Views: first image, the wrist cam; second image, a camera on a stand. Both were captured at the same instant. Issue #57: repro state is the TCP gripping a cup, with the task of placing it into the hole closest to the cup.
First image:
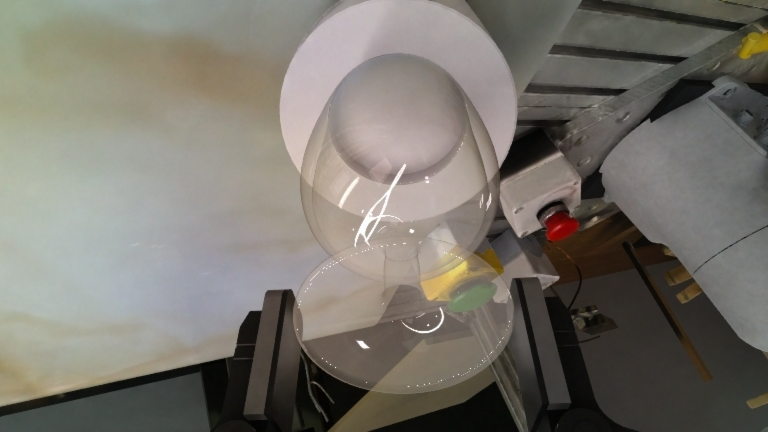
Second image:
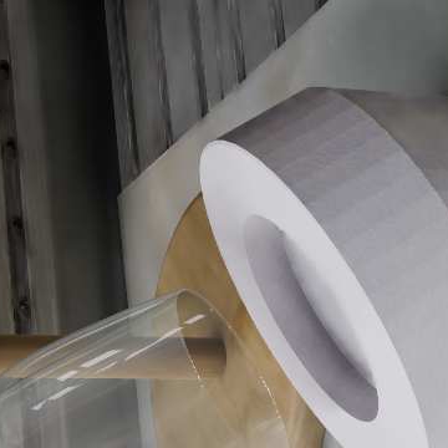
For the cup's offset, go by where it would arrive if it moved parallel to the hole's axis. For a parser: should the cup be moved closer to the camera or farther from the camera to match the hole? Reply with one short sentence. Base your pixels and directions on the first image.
It should be moved farther from the camera.

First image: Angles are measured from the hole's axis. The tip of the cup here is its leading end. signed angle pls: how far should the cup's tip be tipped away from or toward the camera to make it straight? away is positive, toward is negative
+2°
